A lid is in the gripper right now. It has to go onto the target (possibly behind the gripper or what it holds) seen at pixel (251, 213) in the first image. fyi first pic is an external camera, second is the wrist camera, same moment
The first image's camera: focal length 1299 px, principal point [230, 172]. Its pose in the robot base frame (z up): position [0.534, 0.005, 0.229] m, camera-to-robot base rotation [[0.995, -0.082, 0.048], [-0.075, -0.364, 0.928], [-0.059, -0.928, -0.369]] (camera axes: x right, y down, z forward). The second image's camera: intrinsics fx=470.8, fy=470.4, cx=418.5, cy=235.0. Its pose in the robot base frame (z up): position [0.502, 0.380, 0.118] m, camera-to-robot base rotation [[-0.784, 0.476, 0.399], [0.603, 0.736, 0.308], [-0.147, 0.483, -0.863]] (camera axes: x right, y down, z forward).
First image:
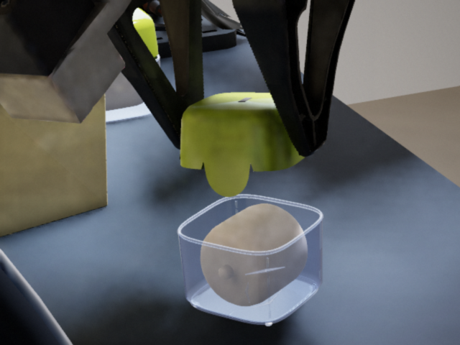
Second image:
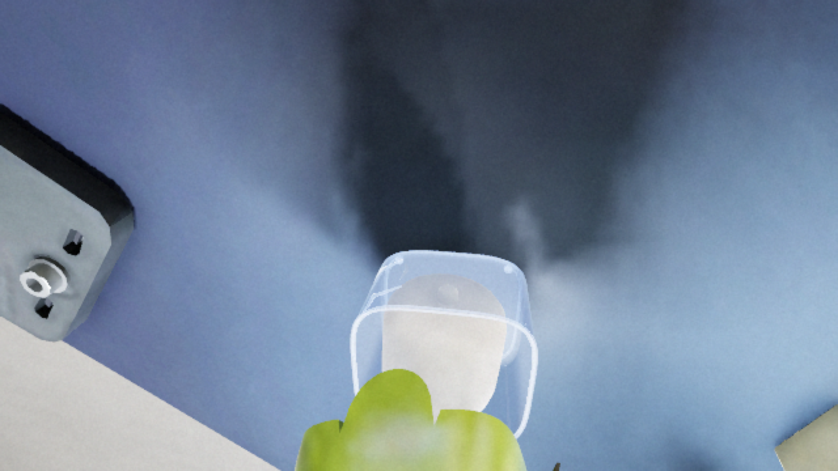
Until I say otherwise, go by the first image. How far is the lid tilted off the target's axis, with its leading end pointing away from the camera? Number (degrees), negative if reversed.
-9
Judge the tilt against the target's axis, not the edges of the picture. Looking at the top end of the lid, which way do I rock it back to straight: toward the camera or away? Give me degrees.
Toward the camera, 9°
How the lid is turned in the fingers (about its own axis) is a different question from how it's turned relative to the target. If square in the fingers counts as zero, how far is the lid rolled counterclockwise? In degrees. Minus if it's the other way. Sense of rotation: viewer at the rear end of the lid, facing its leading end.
15
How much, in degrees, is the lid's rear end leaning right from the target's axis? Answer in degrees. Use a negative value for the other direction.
1
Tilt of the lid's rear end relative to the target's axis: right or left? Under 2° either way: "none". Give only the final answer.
none
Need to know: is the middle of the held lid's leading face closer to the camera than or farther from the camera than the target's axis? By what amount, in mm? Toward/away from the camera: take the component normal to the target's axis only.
closer, 2.3 mm
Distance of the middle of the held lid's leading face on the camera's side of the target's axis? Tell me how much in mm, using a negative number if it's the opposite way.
2.3
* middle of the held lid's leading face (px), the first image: [247, 182]
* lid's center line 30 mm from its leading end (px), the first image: [245, 101]
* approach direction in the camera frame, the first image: [0.06, 0.93, 0.37]
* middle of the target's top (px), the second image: [435, 392]
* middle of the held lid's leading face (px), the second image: [425, 431]
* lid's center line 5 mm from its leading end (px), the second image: [424, 453]
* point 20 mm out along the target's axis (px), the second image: [424, 465]
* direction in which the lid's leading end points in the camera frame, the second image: [0.08, -0.61, 0.79]
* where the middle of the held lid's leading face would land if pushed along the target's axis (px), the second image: [433, 385]
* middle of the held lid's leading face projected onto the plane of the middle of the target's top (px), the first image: [249, 216]
